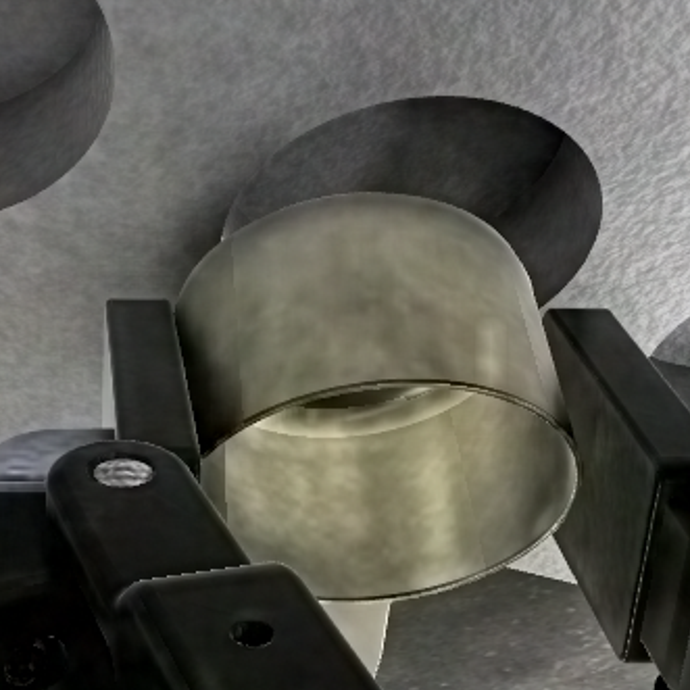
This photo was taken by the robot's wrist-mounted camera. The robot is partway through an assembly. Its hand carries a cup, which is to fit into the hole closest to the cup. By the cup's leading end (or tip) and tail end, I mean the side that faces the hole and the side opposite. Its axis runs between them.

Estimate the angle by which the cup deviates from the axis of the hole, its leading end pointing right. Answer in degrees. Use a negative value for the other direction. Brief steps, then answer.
Leading end at (345, 297)
20 mm back along its center line: (367, 443)
If it were straight, that would be at (367, 442)
The difference has a component of 0.3 px left
At about 9.67 px/mm, that's 0.3 / 9.67 = 0.0 mm
Its tail end leans asin(0.0 / 20) = 0° that way
Final answer: 0

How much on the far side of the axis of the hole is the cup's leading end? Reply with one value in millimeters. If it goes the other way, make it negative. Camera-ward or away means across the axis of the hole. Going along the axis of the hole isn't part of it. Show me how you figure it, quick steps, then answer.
Leading end at (345, 297), hole at (410, 240)
Gap along the axis ≈ 3.3 mm
Pushed straight in, it lands at (342, 275)
Its miss has a component of 22.6 px farther from the camera
Scale that way ≈ 5.94 px/mm
Offset = 22.6 / 5.94 = 3.8 mm
Final answer: +3.8

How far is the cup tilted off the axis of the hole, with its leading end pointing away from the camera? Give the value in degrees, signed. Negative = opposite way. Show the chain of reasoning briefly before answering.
Leading end at (345, 297)
20 mm back along its center line: (367, 443)
If it were straight, that would be at (367, 442)
The difference has a component of 1.4 px farther from the camera
At about 5.51 px/mm, that's 1.4 / 5.51 = 0.3 mm
Its tail end leans asin(0.3 / 20) = 1° that way, so its leading end points closer to the camera
Final answer: -1

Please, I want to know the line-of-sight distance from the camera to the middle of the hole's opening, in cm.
17.5 cm

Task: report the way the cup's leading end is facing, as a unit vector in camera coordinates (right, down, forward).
[-0.04, -0.80, 0.59]

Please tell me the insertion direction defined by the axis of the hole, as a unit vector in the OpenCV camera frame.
[-0.04, -0.80, 0.60]
